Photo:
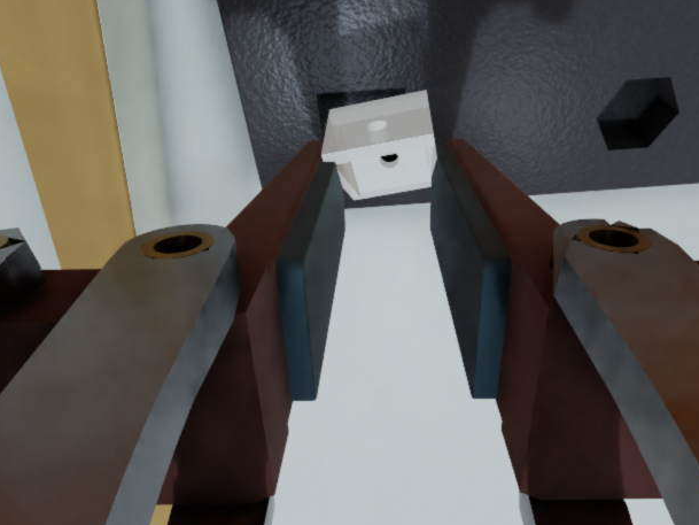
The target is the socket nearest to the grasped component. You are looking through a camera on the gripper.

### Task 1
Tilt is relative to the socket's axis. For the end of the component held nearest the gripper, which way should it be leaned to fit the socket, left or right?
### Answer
right
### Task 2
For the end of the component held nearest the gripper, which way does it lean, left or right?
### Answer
left
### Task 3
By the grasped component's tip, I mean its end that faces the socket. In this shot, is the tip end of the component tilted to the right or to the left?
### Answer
It's tilted to the right.
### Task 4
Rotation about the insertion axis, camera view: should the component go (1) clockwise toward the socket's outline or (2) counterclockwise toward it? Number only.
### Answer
1
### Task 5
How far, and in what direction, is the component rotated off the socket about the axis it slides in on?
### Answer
9 degrees counterclockwise
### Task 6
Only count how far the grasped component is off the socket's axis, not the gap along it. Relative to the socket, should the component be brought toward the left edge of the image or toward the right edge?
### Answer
It should be brought toward the left edge.
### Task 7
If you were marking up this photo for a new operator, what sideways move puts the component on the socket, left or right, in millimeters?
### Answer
Left, 5.3 mm
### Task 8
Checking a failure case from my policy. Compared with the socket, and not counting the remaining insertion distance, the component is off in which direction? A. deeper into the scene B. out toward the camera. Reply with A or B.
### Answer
B
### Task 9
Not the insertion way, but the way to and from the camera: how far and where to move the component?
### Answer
4.3 mm farther from the camera
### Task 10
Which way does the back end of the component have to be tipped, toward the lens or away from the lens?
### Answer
Toward the lens
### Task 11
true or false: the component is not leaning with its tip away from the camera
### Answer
true
